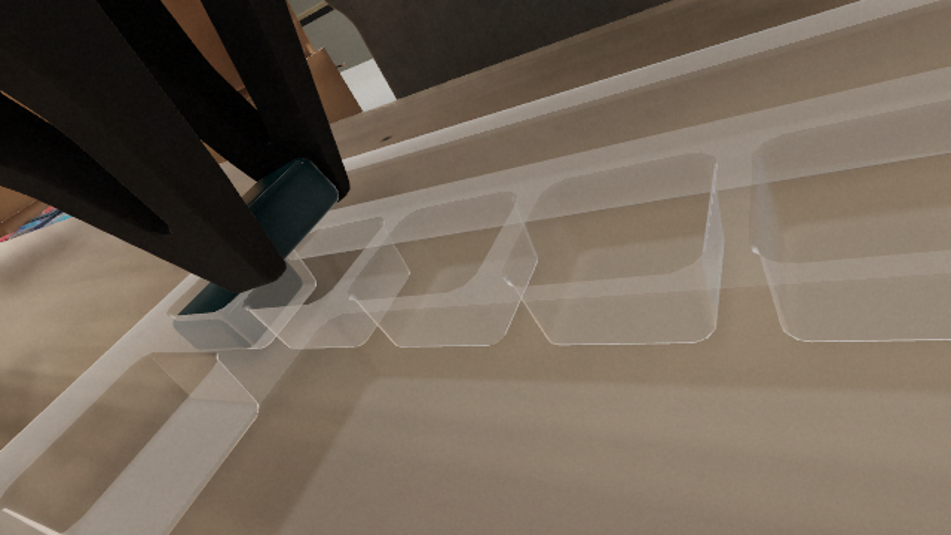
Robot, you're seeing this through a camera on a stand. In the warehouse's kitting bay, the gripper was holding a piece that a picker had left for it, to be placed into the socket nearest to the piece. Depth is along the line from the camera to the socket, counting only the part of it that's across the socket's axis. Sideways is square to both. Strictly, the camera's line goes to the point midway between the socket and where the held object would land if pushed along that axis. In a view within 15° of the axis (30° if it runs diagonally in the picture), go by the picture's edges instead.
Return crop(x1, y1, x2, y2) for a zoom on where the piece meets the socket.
crop(110, 110, 420, 420)
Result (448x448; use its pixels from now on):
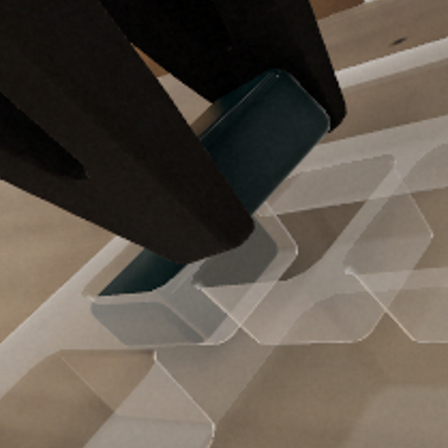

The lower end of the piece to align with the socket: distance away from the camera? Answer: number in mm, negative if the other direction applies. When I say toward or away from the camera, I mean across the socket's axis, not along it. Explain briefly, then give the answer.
Bottom at (255, 190), socket at (293, 219)
Gap along the axis ≈ 5.1 mm
Pushed straight in, it lands at (280, 221)
Its miss has a component of 6.4 px farther from the camera
Scale that way ≈ 2.83 px/mm
Offset = 6.4 / 2.83 = 2.3 mm
Answer: -2.3

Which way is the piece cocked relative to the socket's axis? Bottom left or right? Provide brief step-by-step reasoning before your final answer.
Bottom at (255, 190)
10 mm back along its center line: (192, 131)
If it were straight, that would be at (202, 125)
The difference has a component of 11.9 px left
At about 8.8 px/mm, that's 11.9 / 8.8 = 1.4 mm
Its top leans asin(1.4 / 10) = 8° that way, so its bottom points right
Answer: right

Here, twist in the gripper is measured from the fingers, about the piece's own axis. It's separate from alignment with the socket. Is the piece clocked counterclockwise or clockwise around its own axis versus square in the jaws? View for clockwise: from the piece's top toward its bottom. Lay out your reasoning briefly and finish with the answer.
Across its bottom, its midline runs from (198, 251) to (305, 136)
Square in the fingers, that would run from (204, 250) to (299, 139)
So it's rolled about 9° clockwise
Answer: clockwise

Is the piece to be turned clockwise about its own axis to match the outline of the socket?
no

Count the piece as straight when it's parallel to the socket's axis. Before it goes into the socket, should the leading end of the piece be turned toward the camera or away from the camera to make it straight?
away

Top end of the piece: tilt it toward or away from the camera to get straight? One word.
toward

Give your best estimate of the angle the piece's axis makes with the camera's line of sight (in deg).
79°

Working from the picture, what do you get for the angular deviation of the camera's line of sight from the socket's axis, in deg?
69°

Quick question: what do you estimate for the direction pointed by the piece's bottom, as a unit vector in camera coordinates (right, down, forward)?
[0.59, 0.68, 0.44]
